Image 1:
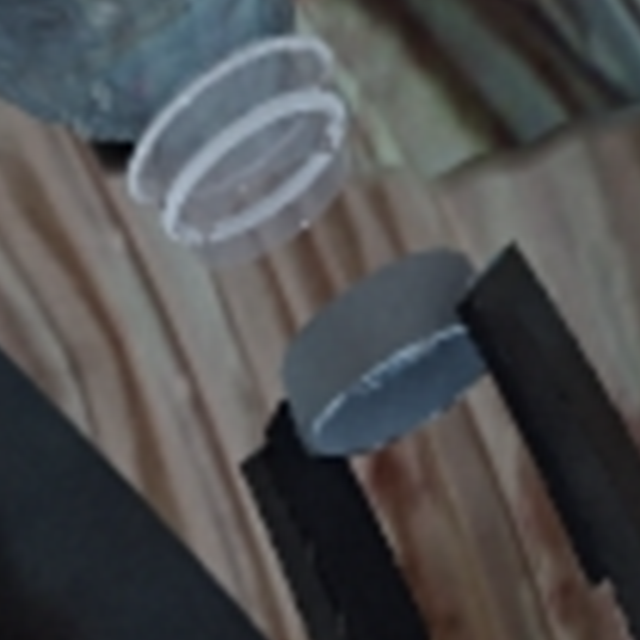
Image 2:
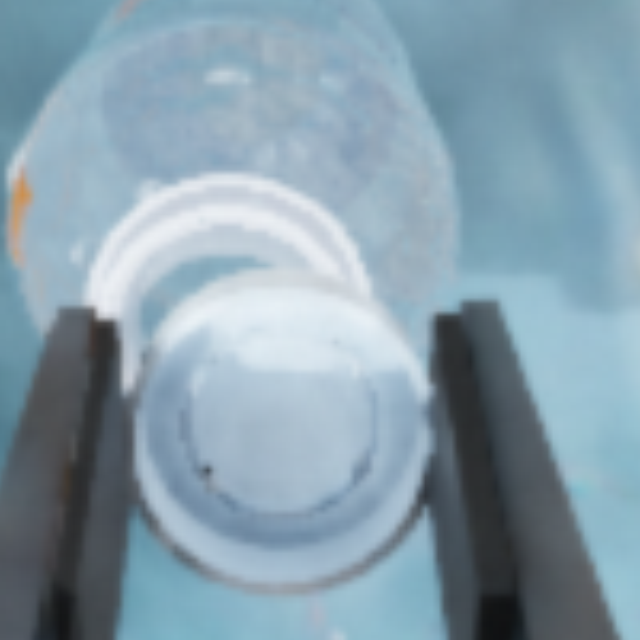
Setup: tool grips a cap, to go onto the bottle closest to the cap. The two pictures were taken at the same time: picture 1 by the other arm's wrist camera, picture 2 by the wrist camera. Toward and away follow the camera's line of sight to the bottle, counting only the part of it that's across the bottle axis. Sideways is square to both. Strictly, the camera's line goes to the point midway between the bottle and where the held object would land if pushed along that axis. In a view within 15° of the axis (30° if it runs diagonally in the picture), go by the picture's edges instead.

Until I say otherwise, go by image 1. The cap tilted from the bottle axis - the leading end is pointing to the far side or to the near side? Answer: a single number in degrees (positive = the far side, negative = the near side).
5
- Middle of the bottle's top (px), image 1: (276, 208)
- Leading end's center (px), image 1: (375, 319)
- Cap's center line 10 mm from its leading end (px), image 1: (401, 382)
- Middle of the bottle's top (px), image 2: (225, 349)
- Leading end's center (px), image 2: (280, 412)
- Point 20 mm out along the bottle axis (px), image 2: (220, 405)
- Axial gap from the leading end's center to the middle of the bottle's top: 23.4 mm
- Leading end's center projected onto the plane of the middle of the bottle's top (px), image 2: (279, 346)
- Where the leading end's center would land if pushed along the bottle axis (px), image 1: (307, 179)
